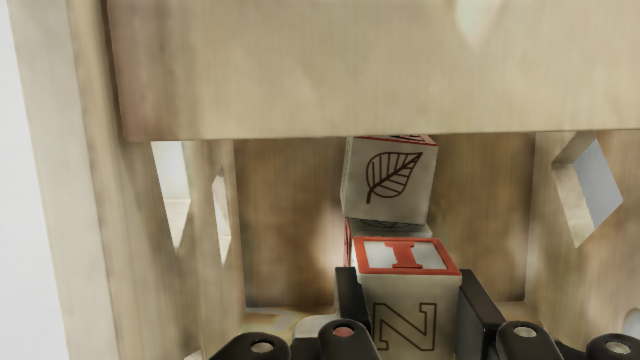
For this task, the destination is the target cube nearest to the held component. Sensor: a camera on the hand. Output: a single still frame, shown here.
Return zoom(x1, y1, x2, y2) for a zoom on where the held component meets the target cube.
zoom(300, 130, 510, 340)
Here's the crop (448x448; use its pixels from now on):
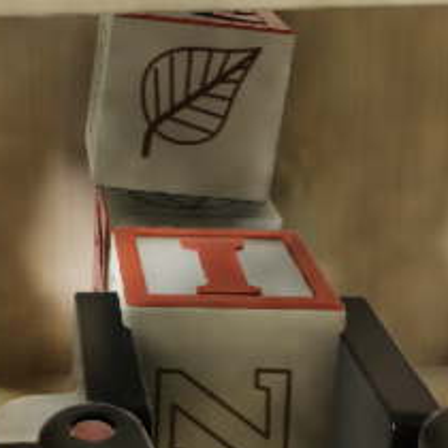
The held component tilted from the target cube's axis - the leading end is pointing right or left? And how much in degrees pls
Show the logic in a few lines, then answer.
Leading end at [199, 317]
30 mm back along its center line: [230, 412]
If it were straight, that would be at [228, 412]
The difference has a component of 1.8 px right
At about 7.43 px/mm, that's 1.8 / 7.43 = 0.2 mm
Its rear end leans asin(0.2 / 30) = 0° that way
So: 0 degrees
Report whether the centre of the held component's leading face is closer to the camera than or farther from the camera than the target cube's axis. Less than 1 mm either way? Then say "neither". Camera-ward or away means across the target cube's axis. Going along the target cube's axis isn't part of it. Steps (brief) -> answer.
Leading end at [199, 317], target cube at [191, 300]
Gap along the axis ≈ 14.6 mm
Pushed straight on, it lands at [188, 281]
Its miss has a component of 18.9 px closer to the camera
Scale that way ≈ 5.37 px/mm
Offset = 18.9 / 5.37 = 3.5 mm
So: closer
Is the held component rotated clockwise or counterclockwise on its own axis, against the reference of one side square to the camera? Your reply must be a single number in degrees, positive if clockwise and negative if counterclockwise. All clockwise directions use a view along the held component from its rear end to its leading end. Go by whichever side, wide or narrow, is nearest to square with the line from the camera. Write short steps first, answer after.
Across its leading end, its midline runs from [107, 315] to [291, 319]
Square to the camera, that would run from [111, 344] to [288, 289]
So it's rolled about 20° clockwise
So: 20
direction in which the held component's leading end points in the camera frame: [-0.01, -0.25, 0.97]
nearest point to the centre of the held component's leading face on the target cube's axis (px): [202, 337]
